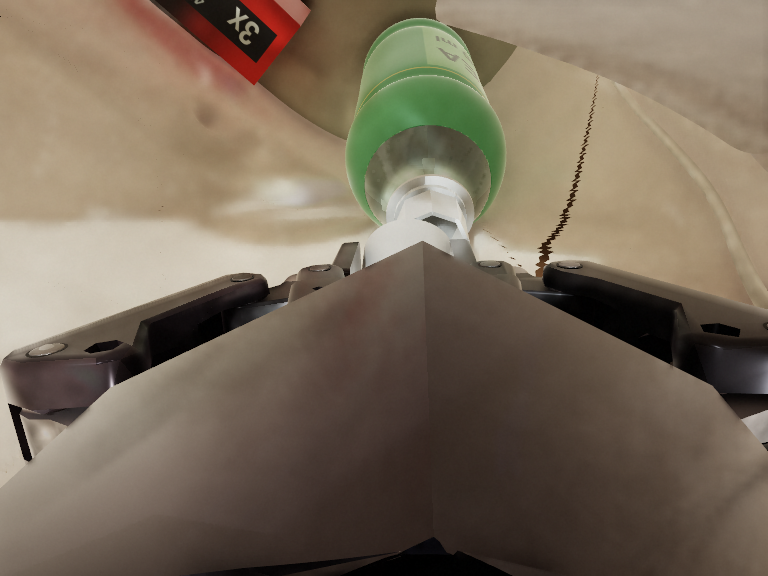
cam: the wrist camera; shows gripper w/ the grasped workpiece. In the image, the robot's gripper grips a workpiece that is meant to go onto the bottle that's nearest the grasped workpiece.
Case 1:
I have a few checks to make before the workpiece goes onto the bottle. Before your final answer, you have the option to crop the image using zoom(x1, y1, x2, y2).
zoom(310, 140, 530, 360)
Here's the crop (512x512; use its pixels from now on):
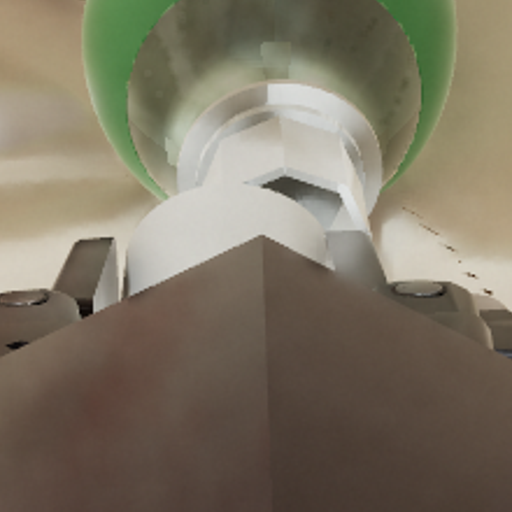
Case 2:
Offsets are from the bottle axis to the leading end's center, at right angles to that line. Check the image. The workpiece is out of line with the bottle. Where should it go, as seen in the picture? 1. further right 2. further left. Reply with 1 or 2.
1
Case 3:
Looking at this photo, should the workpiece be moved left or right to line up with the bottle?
It should be moved right.
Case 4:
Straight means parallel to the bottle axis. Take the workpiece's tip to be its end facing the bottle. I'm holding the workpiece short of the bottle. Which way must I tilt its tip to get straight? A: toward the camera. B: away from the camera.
B
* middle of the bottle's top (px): (284, 242)
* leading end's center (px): (229, 269)
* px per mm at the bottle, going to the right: 6.9
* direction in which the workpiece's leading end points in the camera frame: [0.04, -0.68, 0.73]
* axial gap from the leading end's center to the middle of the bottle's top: 4 mm
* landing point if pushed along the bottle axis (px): (229, 254)
